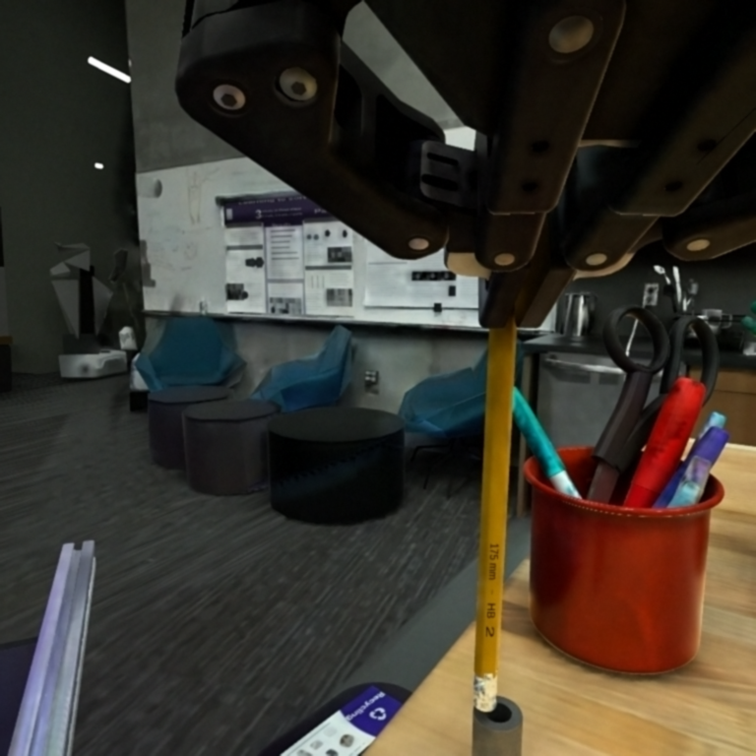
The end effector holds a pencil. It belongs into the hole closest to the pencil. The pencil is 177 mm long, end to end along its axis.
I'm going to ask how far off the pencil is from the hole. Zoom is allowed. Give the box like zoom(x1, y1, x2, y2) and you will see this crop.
zoom(410, 610, 550, 750)
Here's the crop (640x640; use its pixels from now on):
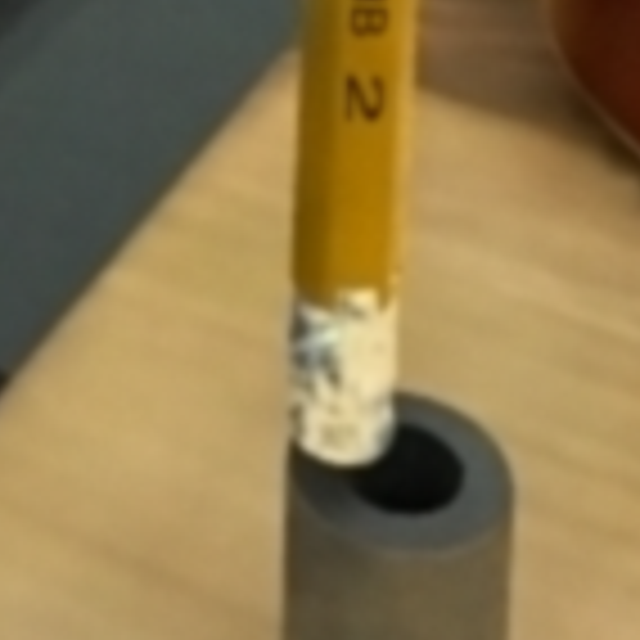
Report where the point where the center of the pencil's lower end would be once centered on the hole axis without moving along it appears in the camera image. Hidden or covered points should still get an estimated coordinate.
(401,418)
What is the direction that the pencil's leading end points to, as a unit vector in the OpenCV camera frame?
[0.00, 0.98, 0.20]
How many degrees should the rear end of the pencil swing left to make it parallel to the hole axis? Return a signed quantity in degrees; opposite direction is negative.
+0.9
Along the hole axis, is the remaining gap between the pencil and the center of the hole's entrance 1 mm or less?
no
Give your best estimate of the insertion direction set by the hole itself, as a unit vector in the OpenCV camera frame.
[0.01, 0.98, 0.18]
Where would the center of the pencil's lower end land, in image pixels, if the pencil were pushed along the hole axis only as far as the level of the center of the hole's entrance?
(339,474)
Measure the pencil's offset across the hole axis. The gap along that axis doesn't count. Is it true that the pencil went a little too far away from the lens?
No
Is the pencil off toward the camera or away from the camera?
toward the camera
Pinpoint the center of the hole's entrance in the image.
(399,467)
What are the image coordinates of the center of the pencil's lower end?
(340,425)
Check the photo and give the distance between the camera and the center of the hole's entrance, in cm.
23.1 cm
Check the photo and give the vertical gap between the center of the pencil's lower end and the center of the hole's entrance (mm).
4 mm
